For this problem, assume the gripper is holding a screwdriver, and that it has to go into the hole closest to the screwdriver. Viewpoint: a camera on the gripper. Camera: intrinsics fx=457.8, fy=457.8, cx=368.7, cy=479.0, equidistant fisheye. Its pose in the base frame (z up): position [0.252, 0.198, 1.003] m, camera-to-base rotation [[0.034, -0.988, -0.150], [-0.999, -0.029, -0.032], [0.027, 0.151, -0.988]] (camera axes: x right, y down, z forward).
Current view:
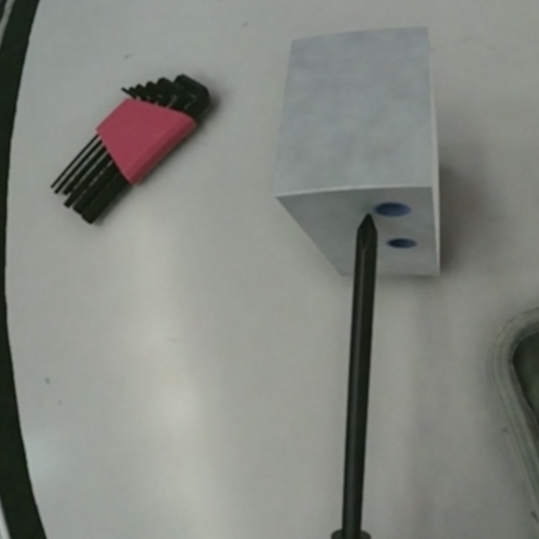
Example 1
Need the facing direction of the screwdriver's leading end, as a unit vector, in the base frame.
[0.99, -0.02, 0.14]
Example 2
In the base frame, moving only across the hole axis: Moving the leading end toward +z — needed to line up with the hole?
yes
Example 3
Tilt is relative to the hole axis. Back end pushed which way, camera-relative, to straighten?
Toward the camera.
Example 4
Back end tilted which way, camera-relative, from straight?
Away from the camera.
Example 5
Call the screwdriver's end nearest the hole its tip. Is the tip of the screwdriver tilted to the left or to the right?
The tip is tilted to the right.
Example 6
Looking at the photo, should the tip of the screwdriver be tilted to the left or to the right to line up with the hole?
To the left.
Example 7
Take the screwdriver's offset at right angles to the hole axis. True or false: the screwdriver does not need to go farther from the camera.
True
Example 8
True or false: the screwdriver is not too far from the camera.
False
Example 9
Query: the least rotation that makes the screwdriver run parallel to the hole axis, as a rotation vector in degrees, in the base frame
[0, 8, 2]
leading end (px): (368, 214)
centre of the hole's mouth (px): (391, 209)
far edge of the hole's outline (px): (391, 215)
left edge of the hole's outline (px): (376, 209)
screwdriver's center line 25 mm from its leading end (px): (361, 336)
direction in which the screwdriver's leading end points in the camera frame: [0.06, -0.96, -0.29]
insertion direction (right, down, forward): [0.03, -0.99, -0.15]
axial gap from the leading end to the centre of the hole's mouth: 0.0002 m
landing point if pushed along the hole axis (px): (368, 213)
